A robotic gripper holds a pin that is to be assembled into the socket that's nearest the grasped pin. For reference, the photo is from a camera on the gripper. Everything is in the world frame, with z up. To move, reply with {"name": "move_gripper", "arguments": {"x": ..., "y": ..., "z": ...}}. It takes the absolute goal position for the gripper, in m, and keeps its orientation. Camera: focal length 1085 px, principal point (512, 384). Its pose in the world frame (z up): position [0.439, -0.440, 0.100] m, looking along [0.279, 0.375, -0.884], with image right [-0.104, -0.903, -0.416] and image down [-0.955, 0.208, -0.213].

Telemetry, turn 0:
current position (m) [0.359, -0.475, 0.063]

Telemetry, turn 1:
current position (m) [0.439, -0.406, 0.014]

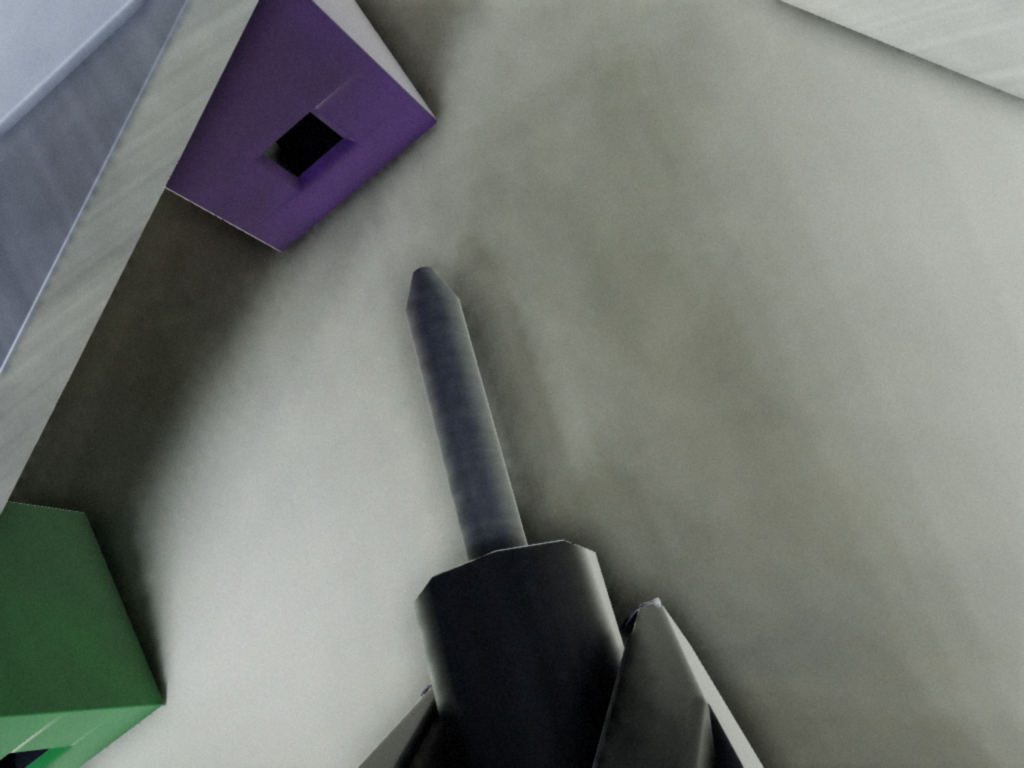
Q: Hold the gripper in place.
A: {"name": "move_gripper", "arguments": {"x": 0.439, "y": -0.406, "z": 0.014}}
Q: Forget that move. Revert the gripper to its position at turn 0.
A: {"name": "move_gripper", "arguments": {"x": 0.359, "y": -0.475, "z": 0.063}}
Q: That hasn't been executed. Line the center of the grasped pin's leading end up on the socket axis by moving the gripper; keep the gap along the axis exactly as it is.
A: {"name": "move_gripper", "arguments": {"x": 0.438, "y": -0.403, "z": 0.016}}
